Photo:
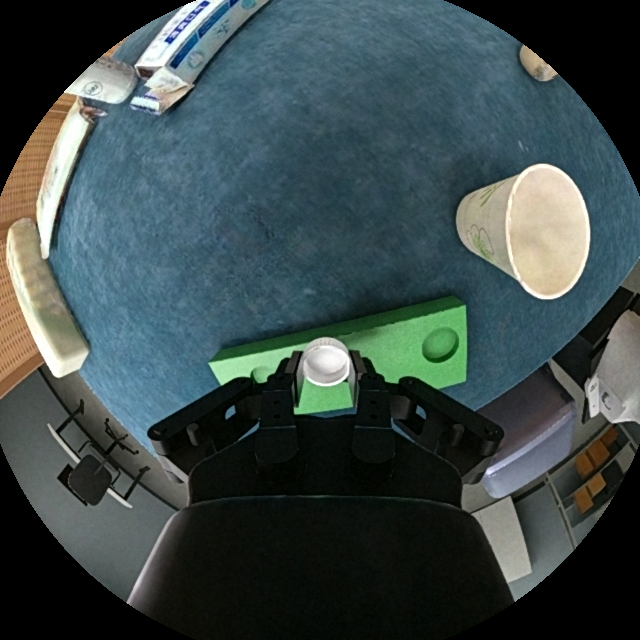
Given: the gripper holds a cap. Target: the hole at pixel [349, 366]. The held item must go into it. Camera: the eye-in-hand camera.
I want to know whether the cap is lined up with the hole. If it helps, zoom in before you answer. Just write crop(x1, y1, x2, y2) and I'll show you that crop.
crop(220, 240, 390, 410)
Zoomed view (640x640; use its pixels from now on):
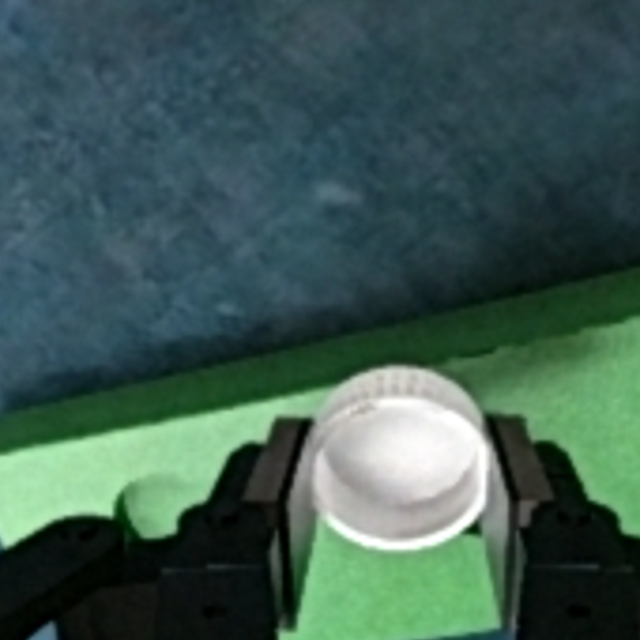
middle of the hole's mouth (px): (488, 477)
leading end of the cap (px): (399, 436)
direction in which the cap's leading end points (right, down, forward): [0.02, -0.42, 0.91]
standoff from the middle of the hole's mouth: 20.1 mm
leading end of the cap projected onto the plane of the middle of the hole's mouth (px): (409, 383)
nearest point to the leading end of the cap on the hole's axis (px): (487, 535)
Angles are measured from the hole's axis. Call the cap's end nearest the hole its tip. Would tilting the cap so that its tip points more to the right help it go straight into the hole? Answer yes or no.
yes
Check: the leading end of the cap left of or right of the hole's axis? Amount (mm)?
18.5 mm left
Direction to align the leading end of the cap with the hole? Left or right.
right
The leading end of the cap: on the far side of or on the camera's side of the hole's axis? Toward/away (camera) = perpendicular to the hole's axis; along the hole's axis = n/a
camera's side
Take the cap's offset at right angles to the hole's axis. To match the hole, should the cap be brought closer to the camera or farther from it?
Farther
